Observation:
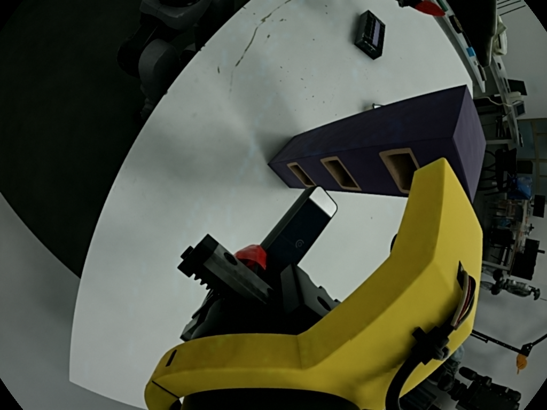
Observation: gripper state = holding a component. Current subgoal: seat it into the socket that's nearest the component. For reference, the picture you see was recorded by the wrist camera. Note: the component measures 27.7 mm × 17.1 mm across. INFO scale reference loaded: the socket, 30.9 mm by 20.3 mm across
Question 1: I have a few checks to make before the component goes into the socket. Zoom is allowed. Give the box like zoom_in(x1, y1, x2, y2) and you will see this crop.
zoom_in(200, 110, 390, 300)
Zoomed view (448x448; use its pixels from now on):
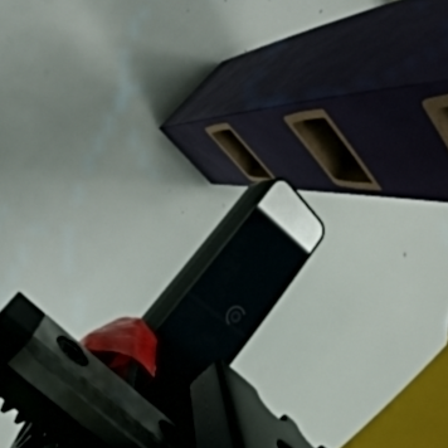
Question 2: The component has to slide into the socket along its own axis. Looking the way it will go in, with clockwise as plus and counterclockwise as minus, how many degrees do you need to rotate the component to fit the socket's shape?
+4°
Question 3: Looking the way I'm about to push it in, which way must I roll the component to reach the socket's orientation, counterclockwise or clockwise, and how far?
Clockwise, 4°.
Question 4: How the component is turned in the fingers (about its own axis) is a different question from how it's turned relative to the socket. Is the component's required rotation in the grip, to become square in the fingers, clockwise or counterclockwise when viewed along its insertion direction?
Counterclockwise
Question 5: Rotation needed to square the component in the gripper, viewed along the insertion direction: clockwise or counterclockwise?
Counterclockwise
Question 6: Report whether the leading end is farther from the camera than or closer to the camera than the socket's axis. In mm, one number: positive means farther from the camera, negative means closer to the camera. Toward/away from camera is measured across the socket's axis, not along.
+2
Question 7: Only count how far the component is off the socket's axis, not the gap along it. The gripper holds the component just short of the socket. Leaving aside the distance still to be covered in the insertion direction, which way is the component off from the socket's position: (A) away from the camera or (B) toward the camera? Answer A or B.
A
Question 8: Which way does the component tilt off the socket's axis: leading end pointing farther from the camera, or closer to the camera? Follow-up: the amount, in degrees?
Farther, 5°
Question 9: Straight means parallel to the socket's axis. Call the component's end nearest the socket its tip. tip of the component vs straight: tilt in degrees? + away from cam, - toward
+5°
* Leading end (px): (291, 202)
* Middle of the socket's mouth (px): (331, 151)
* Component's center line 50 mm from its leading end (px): (202, 317)
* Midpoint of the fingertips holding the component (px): (160, 367)
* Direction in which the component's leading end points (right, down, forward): [0.62, -0.73, 0.28]
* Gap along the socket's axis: 24 mm
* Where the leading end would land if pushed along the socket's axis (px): (329, 153)
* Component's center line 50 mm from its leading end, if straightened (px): (198, 317)
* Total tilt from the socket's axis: 5°
